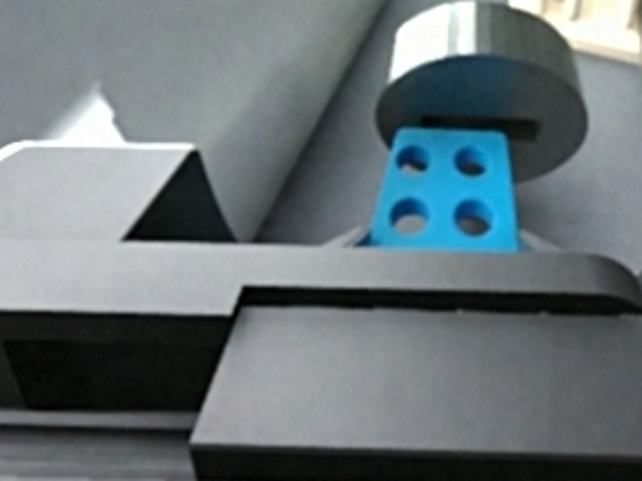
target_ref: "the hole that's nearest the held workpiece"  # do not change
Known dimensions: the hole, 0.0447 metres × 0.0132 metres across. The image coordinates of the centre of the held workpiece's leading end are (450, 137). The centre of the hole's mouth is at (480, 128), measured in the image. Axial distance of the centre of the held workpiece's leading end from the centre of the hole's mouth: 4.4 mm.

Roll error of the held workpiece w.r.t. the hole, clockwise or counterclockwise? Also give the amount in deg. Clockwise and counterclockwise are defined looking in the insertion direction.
counterclockwise, 1°

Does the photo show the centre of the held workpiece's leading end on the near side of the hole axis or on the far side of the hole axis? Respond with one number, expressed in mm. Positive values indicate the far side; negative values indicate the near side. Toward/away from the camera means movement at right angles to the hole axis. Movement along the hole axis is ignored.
-0.2

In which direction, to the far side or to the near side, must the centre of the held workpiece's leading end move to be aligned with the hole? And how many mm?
far side, 0.2 mm

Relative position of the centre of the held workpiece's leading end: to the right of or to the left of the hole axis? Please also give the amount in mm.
left, 10.6 mm

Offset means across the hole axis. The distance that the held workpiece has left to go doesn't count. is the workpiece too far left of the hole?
yes

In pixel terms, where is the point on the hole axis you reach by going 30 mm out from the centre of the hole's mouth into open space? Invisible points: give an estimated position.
(480, 211)

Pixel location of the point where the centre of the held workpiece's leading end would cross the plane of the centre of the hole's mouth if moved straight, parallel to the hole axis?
(451, 126)

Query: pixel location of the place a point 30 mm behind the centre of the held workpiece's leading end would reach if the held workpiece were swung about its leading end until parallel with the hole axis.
(446, 223)

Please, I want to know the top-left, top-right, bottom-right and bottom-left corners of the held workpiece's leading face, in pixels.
(398, 127), (503, 130), (502, 147), (400, 144)

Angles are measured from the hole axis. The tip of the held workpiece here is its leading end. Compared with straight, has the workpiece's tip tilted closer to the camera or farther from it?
Farther from the camera.

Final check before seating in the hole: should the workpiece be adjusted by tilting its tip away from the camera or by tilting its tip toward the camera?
It should be adjusted by tilting its tip 8° toward the camera.

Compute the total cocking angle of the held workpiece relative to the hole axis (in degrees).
8°
